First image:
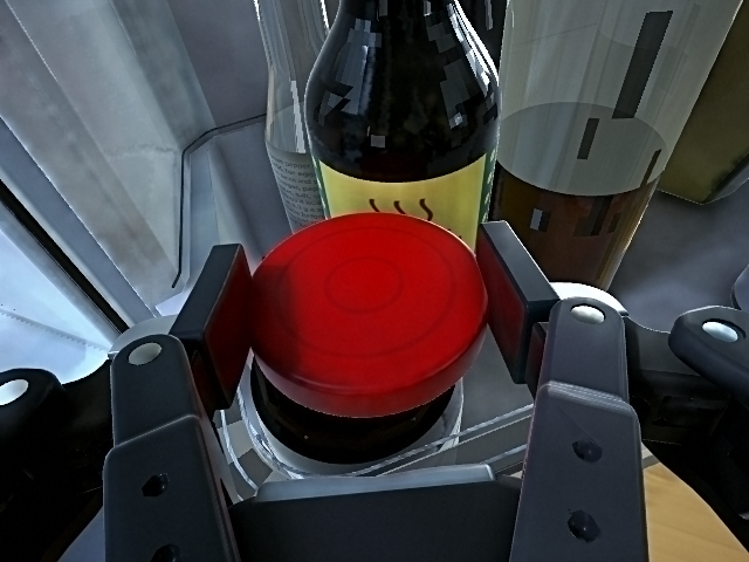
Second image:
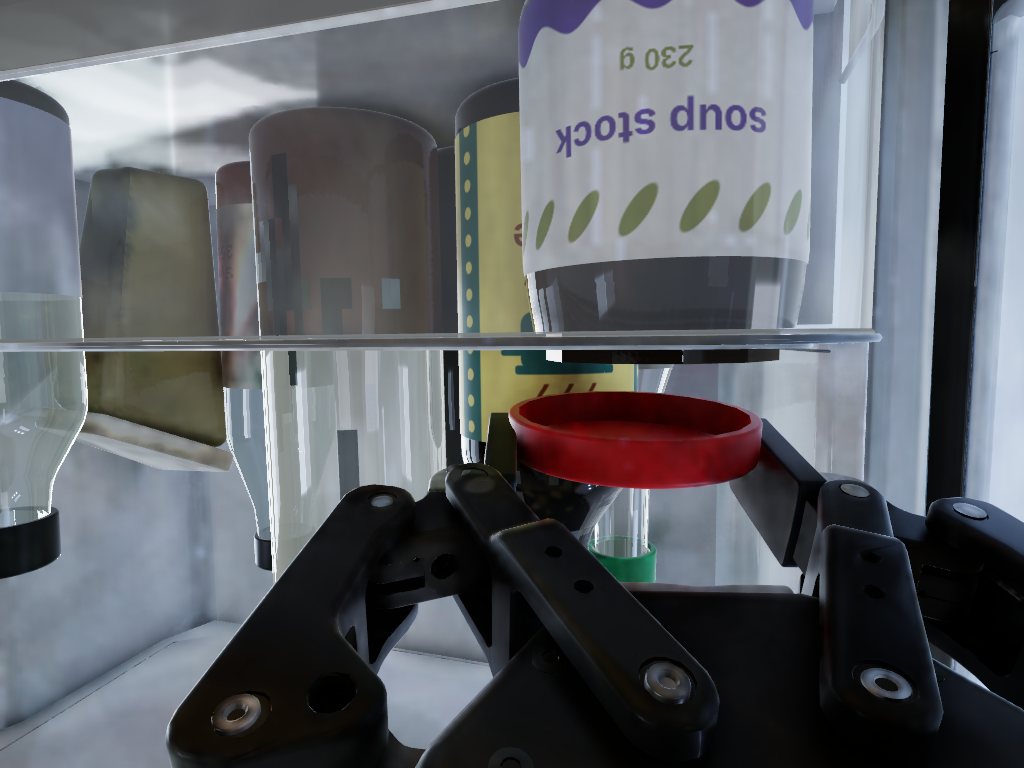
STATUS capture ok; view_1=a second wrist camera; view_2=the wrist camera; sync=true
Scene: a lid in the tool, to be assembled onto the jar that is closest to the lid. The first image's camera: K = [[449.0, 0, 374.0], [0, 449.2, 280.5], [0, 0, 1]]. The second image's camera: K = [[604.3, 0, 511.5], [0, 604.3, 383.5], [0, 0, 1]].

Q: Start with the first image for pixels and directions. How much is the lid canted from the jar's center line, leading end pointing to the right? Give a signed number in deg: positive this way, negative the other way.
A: -1
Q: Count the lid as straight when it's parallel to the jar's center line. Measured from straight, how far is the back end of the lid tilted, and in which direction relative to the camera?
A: 4°, away from the camera
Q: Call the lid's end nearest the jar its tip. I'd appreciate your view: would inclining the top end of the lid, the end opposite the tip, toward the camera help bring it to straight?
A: Yes
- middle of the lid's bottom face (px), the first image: (367, 311)
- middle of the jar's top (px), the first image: (349, 345)
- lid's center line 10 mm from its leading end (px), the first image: (364, 285)
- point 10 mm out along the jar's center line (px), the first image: (345, 325)
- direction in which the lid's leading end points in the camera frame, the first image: [0.08, 0.70, 0.71]
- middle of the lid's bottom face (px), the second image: (630, 411)
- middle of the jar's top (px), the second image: (658, 359)
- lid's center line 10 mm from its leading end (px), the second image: (629, 448)
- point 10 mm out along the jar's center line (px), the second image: (657, 398)
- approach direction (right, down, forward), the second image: [0.00, -1.00, -0.08]
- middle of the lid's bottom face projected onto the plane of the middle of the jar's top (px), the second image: (631, 359)
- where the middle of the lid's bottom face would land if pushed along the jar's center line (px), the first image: (371, 338)
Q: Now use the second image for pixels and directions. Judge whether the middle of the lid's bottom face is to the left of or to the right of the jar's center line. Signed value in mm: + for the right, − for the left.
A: -6.9
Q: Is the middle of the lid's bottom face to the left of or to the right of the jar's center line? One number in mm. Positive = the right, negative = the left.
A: -6.9
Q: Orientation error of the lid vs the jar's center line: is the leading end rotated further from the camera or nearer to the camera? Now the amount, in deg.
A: 4° nearer
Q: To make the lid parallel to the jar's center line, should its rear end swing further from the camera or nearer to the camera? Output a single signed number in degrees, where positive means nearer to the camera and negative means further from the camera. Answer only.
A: 4
